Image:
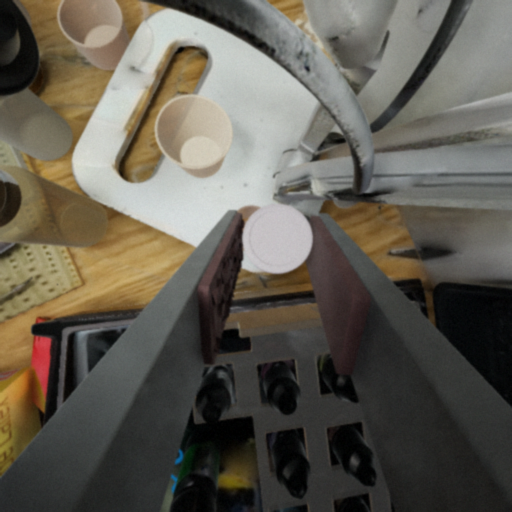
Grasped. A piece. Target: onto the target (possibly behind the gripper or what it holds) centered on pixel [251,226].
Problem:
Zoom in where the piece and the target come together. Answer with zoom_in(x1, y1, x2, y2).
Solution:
zoom_in(200, 160, 340, 300)
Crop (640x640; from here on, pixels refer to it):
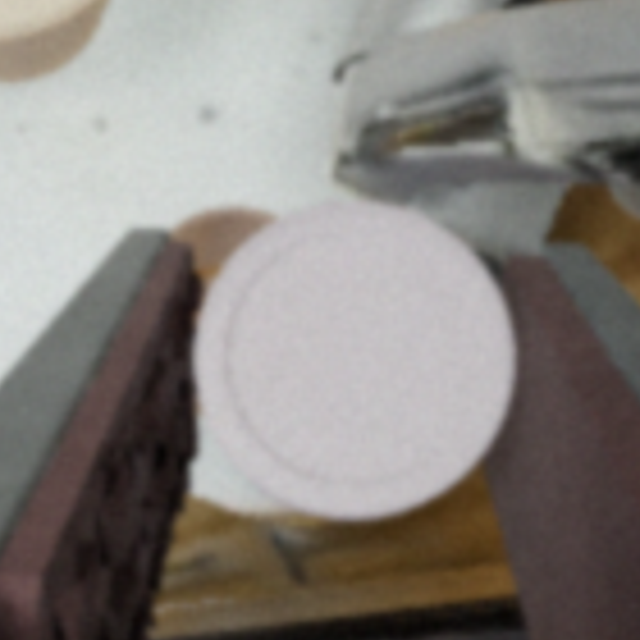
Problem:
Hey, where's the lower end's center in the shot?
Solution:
(350, 367)
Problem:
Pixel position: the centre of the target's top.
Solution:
(236, 305)
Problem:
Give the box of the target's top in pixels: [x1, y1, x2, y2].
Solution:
[135, 205, 336, 406]
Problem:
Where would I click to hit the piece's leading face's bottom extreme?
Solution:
(351, 521)
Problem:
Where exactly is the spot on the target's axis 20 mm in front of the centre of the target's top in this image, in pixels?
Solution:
(252, 272)
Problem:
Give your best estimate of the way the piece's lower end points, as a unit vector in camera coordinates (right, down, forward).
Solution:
[0.03, 0.09, 1.00]
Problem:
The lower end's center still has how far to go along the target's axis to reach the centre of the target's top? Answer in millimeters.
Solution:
Unclear from nearly end-on: probably 24 to 37 mm. A look from the side would help.
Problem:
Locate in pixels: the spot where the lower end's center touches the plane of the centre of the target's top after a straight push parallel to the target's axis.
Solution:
(297, 396)
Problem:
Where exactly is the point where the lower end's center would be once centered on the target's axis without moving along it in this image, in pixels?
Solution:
(267, 242)
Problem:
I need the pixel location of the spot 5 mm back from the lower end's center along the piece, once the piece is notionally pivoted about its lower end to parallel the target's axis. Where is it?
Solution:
(362, 361)
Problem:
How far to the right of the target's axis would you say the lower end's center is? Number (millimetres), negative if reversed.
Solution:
6.4
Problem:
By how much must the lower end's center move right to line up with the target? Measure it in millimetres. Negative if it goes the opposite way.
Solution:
-6.4
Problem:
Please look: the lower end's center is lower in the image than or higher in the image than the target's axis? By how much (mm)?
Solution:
9.6 mm lower
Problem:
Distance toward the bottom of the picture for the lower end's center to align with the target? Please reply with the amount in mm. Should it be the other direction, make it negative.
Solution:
-9.6
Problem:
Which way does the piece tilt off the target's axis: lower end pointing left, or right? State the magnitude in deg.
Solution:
7° right
